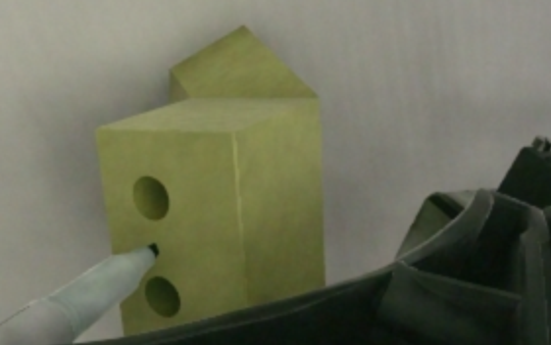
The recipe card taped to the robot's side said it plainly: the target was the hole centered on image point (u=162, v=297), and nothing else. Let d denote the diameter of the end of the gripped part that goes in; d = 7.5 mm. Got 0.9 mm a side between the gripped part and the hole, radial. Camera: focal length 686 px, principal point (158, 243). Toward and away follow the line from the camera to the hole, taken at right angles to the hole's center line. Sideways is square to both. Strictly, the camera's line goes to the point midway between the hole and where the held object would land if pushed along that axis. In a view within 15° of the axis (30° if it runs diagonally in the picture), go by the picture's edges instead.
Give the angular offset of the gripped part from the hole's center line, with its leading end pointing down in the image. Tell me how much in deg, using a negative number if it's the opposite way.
-4
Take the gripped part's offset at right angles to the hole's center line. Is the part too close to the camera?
Yes.
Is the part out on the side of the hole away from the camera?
No
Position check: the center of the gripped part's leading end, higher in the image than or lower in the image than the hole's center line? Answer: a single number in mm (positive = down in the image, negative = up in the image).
-9.1
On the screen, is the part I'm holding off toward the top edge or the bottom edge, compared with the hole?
top
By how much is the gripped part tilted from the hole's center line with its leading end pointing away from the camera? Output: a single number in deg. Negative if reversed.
3
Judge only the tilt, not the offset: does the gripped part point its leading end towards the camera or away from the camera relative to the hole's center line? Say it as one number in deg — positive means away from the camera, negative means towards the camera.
3
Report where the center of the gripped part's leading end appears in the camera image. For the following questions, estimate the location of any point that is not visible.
(156, 248)
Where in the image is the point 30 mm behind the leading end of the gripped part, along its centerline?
(62, 316)
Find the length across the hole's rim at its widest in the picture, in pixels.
44 px
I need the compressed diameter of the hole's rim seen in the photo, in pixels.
31 px
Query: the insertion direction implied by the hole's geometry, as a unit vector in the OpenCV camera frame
[0.60, -0.33, 0.73]
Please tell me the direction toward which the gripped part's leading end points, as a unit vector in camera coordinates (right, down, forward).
[0.52, -0.37, 0.77]
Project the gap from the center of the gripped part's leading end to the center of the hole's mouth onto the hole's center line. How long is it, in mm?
2.0 mm
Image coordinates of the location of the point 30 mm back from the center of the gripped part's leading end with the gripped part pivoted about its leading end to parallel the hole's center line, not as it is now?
(50, 308)
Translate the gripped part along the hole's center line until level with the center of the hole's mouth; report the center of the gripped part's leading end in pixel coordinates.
(162, 245)
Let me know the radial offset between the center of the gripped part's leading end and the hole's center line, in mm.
11.9 mm
